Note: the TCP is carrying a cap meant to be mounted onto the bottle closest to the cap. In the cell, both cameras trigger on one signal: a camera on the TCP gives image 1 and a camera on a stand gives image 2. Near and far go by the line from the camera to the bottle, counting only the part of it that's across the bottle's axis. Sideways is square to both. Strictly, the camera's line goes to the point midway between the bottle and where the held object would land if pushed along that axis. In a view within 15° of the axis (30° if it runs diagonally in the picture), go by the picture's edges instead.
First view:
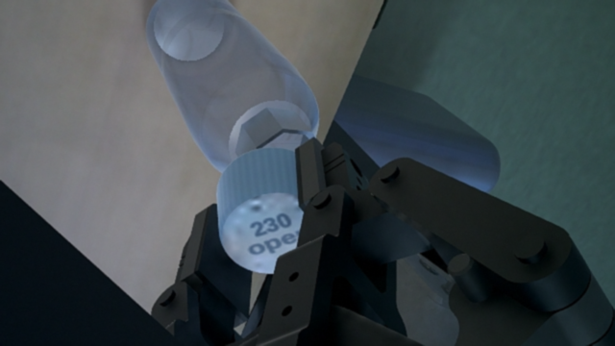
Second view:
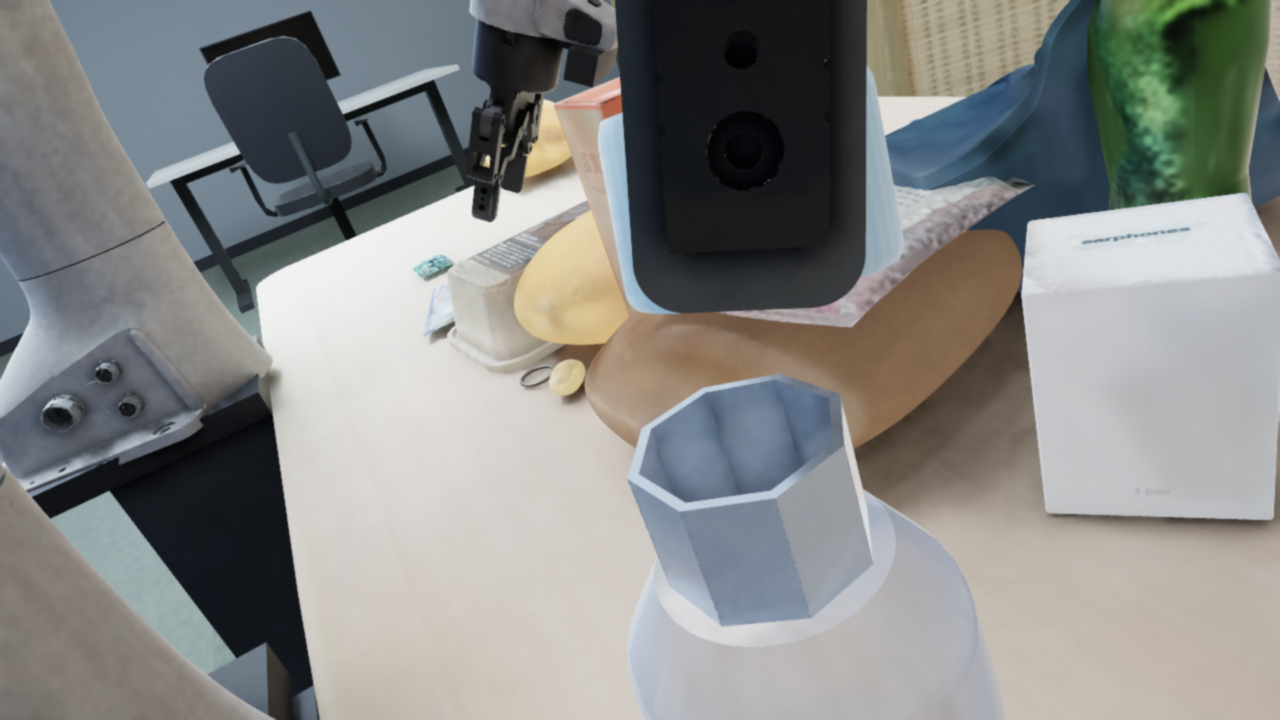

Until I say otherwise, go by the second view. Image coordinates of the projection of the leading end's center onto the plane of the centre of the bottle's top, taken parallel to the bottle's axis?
(791, 385)
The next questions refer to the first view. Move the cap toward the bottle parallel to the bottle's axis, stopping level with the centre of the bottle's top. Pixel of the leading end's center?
(255, 166)
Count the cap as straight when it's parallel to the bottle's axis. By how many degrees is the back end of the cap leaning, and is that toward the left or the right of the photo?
15°, toward the left.
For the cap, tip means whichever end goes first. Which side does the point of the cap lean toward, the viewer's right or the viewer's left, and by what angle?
The viewer's right, 15°
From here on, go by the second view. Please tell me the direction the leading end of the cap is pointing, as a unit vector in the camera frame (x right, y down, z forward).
[0.21, 0.95, 0.22]
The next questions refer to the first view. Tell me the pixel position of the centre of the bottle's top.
(288, 164)
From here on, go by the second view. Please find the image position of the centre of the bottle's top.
(734, 435)
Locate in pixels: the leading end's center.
(762, 278)
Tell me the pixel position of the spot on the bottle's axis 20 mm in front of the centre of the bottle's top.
(689, 294)
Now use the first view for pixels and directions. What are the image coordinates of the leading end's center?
(269, 189)
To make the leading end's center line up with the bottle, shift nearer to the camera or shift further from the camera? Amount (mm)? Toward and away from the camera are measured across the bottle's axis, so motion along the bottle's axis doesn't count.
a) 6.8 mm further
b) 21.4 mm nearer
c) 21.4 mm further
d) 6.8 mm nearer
a
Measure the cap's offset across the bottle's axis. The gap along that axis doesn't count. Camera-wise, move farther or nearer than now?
Farther
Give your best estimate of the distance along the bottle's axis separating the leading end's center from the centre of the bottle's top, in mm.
15.8 mm
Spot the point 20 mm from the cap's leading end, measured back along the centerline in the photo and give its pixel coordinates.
(274, 230)
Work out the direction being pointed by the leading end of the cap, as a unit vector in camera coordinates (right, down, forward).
[-0.12, -0.58, 0.81]
